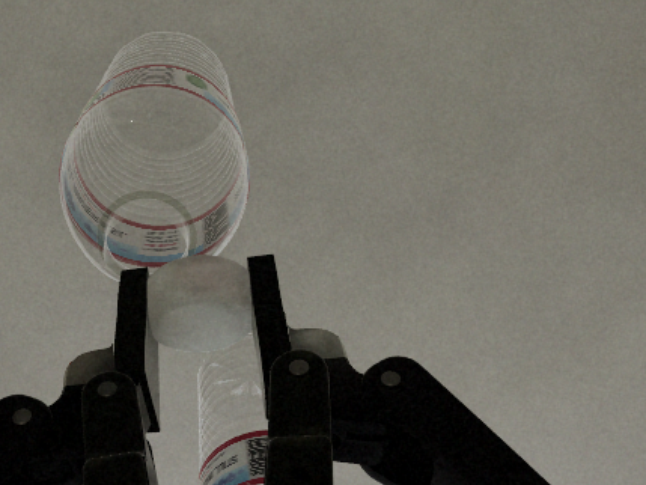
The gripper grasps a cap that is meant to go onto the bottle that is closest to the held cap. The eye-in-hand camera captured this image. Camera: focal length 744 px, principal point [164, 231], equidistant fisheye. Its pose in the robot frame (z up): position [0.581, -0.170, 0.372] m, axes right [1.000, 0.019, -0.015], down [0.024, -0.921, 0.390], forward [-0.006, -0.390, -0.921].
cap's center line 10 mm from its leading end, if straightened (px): [200, 307]
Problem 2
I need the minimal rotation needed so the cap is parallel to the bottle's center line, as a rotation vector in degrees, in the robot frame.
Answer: [-26, -4, 0]
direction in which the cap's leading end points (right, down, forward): [-0.04, -0.76, 0.65]
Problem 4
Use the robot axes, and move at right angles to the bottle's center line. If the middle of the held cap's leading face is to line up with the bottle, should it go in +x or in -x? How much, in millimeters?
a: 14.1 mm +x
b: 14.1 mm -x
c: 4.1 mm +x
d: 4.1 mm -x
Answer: b
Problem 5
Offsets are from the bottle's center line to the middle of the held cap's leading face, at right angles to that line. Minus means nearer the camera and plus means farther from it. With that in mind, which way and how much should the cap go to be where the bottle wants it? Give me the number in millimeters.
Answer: -5.8 mm
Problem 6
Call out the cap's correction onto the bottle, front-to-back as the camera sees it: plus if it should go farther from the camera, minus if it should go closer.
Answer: -5.8 mm
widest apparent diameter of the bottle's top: 85 px
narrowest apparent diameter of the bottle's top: 76 px
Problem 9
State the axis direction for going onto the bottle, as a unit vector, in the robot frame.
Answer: [0.00, 0.00, -1.00]
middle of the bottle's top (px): [145, 254]
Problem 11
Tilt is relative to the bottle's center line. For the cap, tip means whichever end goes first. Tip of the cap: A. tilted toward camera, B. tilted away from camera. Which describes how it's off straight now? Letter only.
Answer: A
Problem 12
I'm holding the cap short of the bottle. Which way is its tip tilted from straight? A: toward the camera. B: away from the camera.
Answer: A
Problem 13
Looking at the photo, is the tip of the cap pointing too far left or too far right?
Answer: It's pointing too far left.
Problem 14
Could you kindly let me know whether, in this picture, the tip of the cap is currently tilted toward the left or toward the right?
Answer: The tip is tilted toward the left.
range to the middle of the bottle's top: 19.6 cm
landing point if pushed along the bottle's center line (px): [198, 274]
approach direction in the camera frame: [0.01, -0.39, 0.92]
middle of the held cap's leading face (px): [198, 288]
